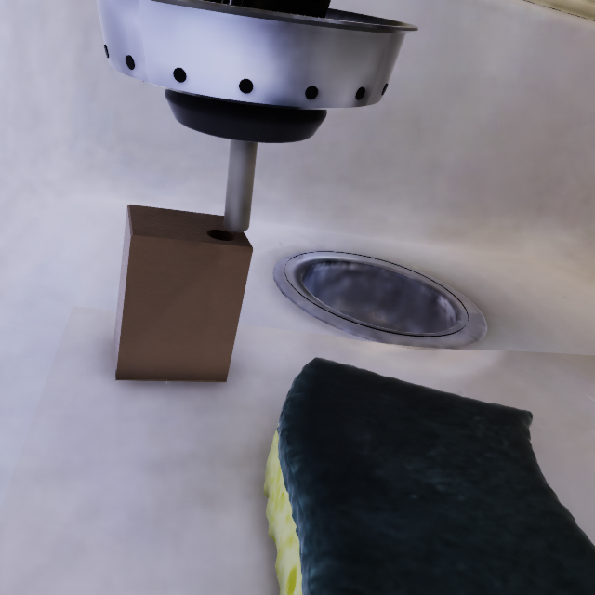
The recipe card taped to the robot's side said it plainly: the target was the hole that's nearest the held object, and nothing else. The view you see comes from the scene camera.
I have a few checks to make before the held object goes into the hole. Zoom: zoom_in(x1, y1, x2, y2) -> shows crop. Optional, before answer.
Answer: zoom_in(160, 130, 300, 270)
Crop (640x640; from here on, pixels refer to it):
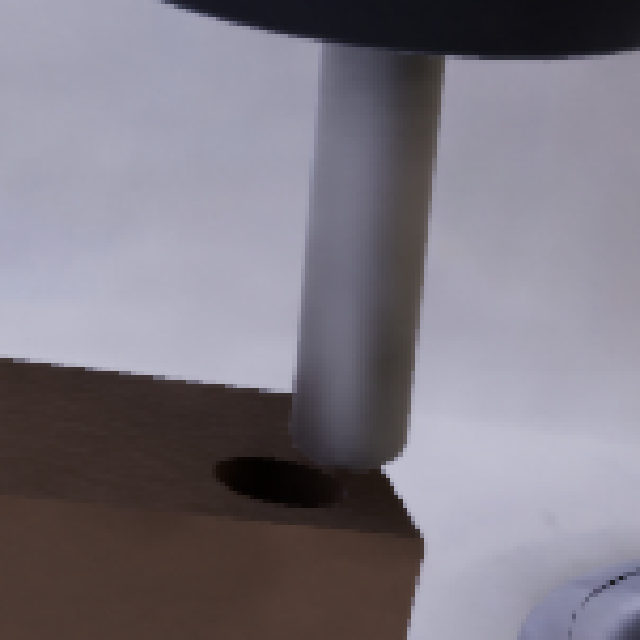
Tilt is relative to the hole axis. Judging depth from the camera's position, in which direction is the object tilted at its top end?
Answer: Toward the camera's position
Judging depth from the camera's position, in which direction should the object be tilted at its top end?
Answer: Away from the camera's position
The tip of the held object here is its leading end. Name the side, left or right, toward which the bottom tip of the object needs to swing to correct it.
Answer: left
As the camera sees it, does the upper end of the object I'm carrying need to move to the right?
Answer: Yes
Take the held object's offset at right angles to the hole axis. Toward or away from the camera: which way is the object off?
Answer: Away from the camera
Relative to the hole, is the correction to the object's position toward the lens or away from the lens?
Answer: Toward the lens
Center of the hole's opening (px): [280, 481]
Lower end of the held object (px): [347, 455]
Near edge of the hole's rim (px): [275, 504]
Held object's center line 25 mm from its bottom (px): [380, 78]
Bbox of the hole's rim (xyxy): [213, 456, 347, 507]
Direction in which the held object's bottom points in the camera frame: [-0.13, 0.87, 0.48]
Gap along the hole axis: 2.1 mm
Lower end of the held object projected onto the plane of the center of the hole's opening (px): [341, 485]
